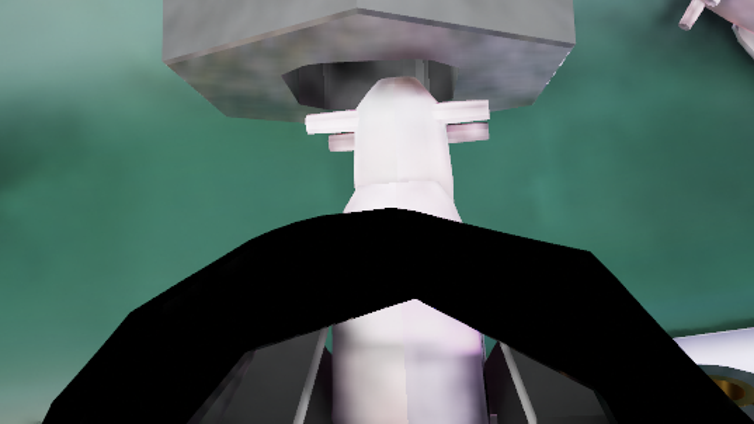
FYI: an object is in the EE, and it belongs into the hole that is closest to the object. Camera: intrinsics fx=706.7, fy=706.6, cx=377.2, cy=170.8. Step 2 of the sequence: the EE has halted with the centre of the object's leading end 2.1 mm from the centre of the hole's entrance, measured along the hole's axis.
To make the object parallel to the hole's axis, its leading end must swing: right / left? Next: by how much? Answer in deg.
Right, 1°
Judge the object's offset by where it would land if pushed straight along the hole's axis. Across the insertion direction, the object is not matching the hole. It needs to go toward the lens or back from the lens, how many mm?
Back from the lens, 7 mm.
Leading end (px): (400, 87)
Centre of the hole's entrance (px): (372, 87)
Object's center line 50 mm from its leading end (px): (416, 373)
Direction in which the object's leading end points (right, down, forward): [-0.05, -0.99, 0.15]
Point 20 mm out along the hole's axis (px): (375, 191)
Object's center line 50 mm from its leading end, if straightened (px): (410, 373)
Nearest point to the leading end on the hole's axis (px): (373, 98)
